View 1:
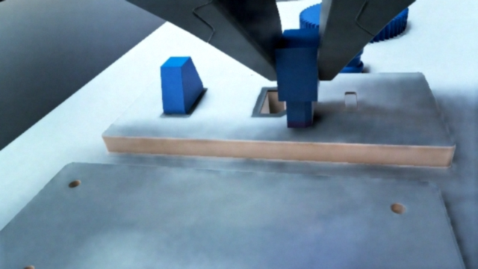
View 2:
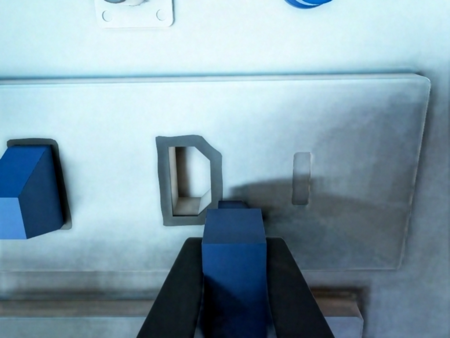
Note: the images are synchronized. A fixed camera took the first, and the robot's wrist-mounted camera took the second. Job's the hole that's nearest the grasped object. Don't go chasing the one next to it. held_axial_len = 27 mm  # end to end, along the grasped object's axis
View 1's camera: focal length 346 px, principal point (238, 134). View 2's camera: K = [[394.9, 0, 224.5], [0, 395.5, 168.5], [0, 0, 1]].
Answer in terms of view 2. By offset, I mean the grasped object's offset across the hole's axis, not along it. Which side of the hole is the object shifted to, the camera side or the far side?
The far side, 11.4 mm.
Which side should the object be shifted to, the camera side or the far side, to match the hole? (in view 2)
The camera side, 11.4 mm.
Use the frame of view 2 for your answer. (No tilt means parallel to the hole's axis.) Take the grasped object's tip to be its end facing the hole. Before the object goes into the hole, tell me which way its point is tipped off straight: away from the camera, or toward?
Away
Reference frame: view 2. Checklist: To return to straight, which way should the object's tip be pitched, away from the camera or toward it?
The tip should be pitched 4° toward the camera.
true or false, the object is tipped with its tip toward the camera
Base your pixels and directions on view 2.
false
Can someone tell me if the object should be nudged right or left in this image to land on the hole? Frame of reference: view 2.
It should be nudged left.
